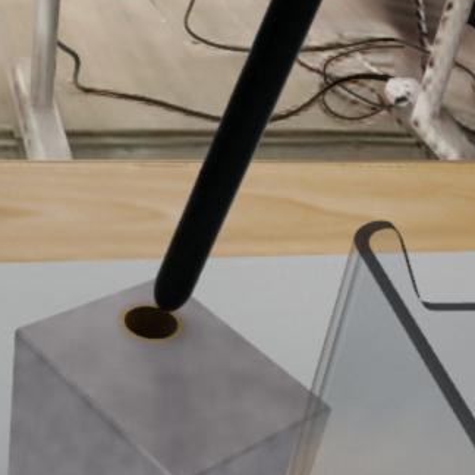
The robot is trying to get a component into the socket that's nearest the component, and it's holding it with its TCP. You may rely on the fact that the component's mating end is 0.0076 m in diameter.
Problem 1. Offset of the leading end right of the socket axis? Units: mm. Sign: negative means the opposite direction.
+2.0
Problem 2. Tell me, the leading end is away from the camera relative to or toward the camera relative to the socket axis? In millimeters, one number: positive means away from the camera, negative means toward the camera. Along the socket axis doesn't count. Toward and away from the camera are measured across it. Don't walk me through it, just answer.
+0.5
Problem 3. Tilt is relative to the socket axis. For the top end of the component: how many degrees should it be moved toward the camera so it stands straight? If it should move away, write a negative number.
+2°
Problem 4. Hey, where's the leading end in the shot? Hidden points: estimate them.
(163, 309)
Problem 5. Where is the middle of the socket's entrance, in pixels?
(151, 322)
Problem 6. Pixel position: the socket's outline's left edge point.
(124, 318)
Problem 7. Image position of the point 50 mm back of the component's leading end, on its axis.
(264, 72)
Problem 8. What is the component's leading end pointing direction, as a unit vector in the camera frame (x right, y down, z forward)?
[-0.34, 0.73, 0.59]
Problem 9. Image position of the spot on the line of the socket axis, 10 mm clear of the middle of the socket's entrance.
(157, 280)
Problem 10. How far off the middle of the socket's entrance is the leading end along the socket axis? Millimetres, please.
3.2 mm
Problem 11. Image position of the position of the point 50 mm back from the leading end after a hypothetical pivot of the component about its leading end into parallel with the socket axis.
(205, 60)
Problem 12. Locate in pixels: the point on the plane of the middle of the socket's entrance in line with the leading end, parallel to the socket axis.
(161, 322)
